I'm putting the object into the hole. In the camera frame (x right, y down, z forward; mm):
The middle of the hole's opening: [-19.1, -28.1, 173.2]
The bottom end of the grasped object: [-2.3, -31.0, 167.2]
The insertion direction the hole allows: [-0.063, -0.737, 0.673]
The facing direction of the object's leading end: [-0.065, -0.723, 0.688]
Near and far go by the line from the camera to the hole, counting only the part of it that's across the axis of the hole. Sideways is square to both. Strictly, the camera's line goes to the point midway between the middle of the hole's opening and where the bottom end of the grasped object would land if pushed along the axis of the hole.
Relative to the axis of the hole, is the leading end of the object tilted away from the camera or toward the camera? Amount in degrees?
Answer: 1° away

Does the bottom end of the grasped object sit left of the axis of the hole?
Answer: No

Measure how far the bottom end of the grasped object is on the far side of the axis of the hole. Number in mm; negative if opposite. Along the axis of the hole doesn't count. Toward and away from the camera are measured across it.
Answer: -6.7

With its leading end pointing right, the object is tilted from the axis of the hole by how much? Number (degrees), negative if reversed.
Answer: 0
